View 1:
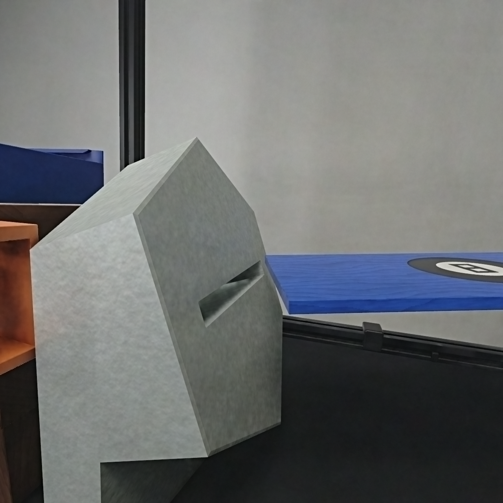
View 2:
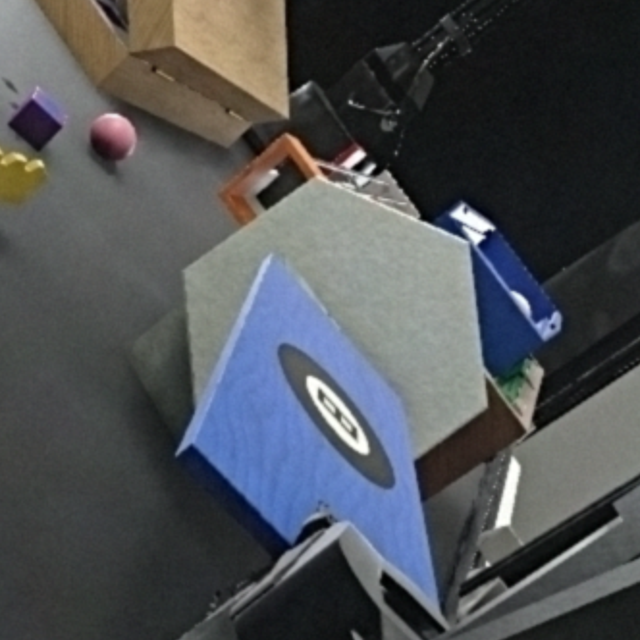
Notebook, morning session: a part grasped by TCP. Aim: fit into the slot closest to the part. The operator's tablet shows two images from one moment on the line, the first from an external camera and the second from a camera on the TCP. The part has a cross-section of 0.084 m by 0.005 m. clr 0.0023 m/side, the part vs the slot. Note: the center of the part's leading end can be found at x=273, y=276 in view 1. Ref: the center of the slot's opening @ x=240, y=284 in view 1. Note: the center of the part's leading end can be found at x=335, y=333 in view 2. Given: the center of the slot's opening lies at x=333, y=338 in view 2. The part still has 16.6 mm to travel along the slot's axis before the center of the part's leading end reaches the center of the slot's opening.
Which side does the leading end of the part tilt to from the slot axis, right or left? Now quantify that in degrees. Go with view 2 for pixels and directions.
2 deg right

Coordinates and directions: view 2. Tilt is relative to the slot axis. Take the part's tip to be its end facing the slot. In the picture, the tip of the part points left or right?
right

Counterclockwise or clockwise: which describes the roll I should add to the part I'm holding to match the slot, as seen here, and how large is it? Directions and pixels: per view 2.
Clockwise, 4°.

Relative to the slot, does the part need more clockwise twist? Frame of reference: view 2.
Yes.

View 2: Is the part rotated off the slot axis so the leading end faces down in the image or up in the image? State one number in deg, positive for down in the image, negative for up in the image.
-24

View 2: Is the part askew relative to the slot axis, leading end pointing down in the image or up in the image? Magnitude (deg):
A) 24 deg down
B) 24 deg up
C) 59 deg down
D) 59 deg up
B
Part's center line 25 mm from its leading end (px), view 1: x=325, y=275
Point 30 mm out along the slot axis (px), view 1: x=301, y=270
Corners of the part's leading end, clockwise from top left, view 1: x=264, y=255, x=288, y=300, x=288, y=314, x=264, y=263
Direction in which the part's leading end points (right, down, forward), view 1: [-1.00, 0.01, -0.05]
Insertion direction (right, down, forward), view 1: [-0.92, 0.25, 0.30]
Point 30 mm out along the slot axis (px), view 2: x=335, y=328
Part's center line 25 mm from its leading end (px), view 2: x=334, y=351
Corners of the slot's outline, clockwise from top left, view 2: x=265, y=264, x=283, y=251, x=402, y=414, x=384, y=427
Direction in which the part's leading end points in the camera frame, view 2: [0.04, -0.36, 0.93]
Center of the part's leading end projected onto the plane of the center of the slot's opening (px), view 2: x=334, y=339
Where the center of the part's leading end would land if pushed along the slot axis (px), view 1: x=240, y=283
